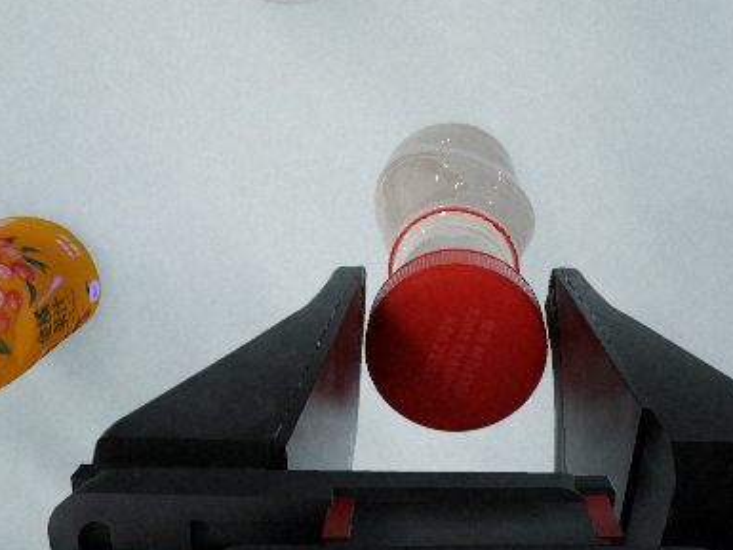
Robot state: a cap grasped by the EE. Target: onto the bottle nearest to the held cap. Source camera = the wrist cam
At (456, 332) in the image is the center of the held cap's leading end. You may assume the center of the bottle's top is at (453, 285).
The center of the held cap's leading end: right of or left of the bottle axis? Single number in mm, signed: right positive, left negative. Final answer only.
+1.3
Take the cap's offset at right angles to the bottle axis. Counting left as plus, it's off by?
-1.3 mm
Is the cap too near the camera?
Yes
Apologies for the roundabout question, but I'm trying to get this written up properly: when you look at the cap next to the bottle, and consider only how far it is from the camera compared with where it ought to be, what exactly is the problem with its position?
It's too close to the camera
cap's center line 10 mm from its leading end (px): (456, 350)
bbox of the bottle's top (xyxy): [394, 228, 511, 338]
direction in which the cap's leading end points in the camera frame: [-0.04, -0.34, 0.94]
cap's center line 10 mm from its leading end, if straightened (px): (455, 351)
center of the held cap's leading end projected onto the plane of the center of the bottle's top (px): (458, 266)
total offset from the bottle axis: 6.0 mm
